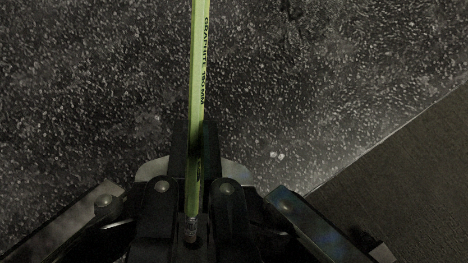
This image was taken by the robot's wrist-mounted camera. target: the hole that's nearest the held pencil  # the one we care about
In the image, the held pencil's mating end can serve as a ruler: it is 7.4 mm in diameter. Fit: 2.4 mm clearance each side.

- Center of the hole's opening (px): (193, 242)
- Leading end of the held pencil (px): (190, 238)
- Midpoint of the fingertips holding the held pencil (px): (194, 135)
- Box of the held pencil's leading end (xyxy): [184, 234, 196, 243]
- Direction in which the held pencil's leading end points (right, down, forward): [-0.04, 0.94, 0.34]
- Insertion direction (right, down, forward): [-0.05, 0.97, 0.25]
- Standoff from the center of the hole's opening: 1.9 mm
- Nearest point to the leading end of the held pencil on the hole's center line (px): (193, 239)
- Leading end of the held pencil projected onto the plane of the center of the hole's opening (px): (190, 241)

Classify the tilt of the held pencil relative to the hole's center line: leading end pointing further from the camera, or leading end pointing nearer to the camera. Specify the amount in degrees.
5 degrees further

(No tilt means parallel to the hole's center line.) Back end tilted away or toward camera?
toward
